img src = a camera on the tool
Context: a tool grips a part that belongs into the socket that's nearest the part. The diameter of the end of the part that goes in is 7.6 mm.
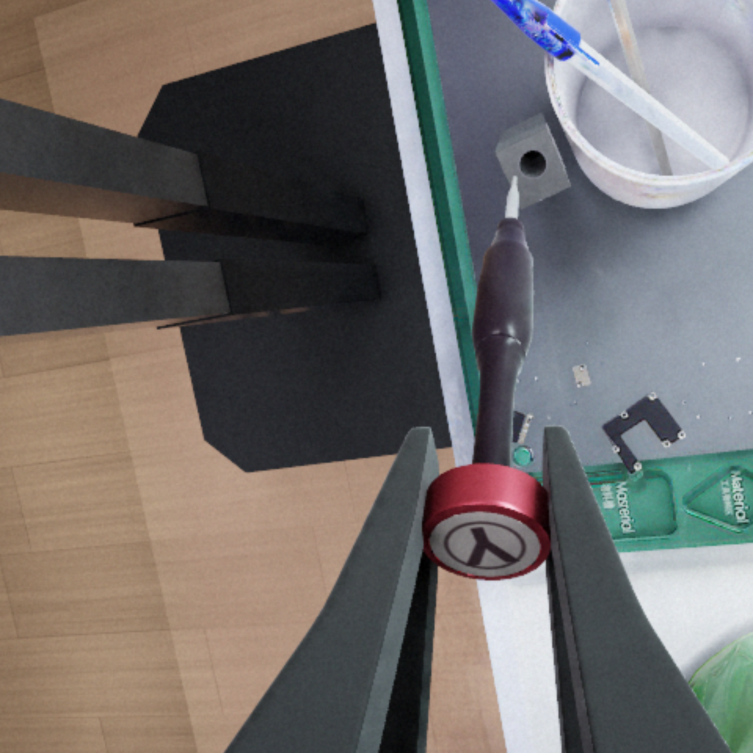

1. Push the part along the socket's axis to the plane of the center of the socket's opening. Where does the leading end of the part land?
(515, 172)
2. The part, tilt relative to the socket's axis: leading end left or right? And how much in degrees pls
right, 1°
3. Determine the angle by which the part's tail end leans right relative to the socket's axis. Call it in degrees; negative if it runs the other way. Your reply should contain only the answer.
-1
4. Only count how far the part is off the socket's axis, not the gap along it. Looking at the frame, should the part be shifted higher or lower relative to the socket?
Higher
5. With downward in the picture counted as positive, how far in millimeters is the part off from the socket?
+2.6 mm
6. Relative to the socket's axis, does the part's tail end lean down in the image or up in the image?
down
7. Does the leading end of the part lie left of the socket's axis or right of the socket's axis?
left
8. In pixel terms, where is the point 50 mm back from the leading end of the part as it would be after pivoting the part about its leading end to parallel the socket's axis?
(511, 214)
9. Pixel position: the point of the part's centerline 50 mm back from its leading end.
(508, 257)
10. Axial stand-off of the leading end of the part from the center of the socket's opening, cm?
Can't tell exactly from nearly end-on: probably 0.10 to 2.20 cm. A look from the side would settle it.
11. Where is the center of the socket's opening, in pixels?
(532, 164)
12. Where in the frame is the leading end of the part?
(514, 176)
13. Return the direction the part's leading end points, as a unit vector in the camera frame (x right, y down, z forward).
[0.06, -0.61, 0.79]
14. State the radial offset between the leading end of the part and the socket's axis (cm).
0.62 cm
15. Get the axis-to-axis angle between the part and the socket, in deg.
13°
